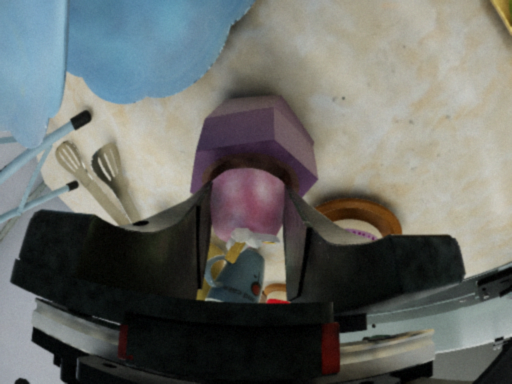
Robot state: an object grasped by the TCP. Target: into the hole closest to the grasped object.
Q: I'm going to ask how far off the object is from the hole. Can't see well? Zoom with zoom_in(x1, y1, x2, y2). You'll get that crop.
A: zoom_in(140, 100, 340, 300)
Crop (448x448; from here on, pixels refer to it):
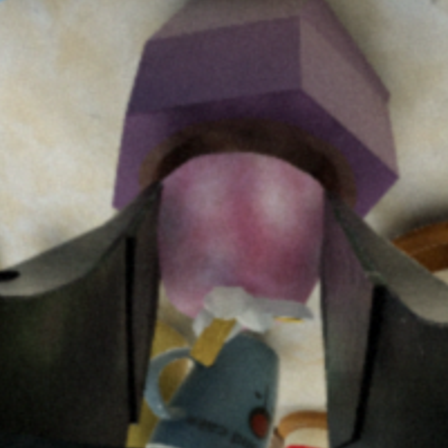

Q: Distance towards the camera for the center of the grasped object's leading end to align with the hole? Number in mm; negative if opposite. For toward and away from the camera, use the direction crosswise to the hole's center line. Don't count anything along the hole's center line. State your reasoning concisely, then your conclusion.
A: Leading end at (242,209), hole at (246,194)
Gap along the axis ≈ 5.9 mm
Pushed straight in, it lands at (243,193)
Its miss has a component of 0.7 px closer to the camera
Scale that way ≈ 1.84 px/mm
Offset = 0.7 / 1.84 = 0.4 mm
So: -0.4

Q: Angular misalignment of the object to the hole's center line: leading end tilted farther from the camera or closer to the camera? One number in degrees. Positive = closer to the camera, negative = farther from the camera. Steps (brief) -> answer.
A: If it were straight, the object would be seen about 57° from end-on
It's seen about 54° from end-on
Its rear end leans 57 - 54 = 3° closer to the camera, so its leading end points farther from the camera
So: -3

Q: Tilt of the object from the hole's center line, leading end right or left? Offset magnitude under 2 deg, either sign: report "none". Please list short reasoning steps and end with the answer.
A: Leading end at (242,209)
30 mm back along its center line: (236,297)
If it were straight, that would be at (237,299)
The difference has a component of 0.8 px left
At about 3.64 px/mm, that's 0.8 / 3.64 = 0.2 mm
Its rear end leans asin(0.2 / 30) = 0° that way
So: none

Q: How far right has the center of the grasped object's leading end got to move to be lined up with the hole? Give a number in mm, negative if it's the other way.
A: 1.1
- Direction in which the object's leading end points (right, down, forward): [0.04, -0.80, 0.60]
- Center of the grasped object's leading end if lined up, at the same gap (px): (246,210)
